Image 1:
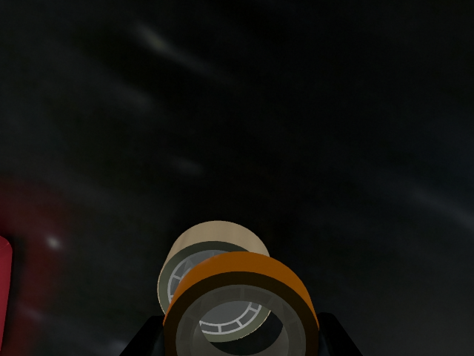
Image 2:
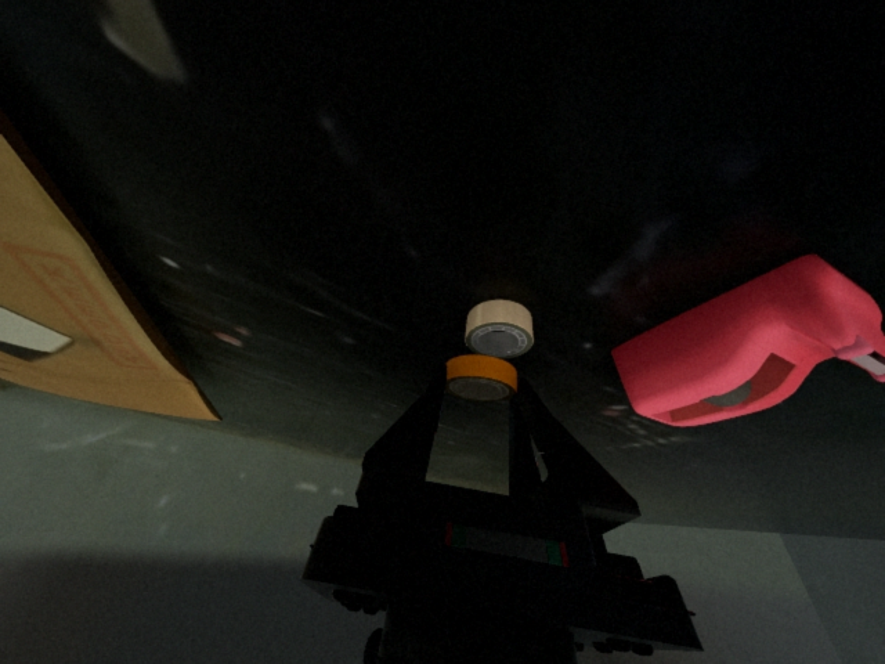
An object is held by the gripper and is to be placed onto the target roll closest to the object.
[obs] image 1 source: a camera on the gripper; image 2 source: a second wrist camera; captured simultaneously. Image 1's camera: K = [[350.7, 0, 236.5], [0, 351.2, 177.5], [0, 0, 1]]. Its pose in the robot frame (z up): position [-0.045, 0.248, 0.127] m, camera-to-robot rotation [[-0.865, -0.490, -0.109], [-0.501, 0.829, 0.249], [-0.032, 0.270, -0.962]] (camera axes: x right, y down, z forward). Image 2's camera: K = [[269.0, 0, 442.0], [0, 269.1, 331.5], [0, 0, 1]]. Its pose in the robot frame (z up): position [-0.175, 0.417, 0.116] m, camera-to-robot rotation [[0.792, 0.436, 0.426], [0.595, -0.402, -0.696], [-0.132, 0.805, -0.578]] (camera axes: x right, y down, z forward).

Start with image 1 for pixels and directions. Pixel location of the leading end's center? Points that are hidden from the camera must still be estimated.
(241, 318)
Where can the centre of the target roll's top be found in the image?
(215, 293)
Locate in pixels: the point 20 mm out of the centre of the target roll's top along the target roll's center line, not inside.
(209, 332)
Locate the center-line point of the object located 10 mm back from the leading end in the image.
(240, 339)
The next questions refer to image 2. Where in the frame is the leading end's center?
(480, 370)
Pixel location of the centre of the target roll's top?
(498, 342)
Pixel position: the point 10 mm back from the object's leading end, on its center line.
(478, 386)
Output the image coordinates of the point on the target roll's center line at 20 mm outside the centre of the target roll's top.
(497, 370)
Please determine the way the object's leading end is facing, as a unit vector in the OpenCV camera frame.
[0.14, -0.85, 0.51]
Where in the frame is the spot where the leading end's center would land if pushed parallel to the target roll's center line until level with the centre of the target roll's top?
(481, 343)
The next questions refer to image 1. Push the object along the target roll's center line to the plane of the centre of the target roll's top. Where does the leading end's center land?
(242, 281)
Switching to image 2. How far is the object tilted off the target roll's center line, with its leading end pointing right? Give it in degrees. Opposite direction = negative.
1
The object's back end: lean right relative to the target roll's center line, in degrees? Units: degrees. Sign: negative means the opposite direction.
-1
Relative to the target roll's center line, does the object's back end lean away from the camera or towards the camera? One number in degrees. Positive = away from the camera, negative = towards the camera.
5
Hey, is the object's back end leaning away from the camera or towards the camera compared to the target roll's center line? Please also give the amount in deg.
5° away
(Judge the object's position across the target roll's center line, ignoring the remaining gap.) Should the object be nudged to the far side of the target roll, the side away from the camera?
No
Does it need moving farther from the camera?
No.
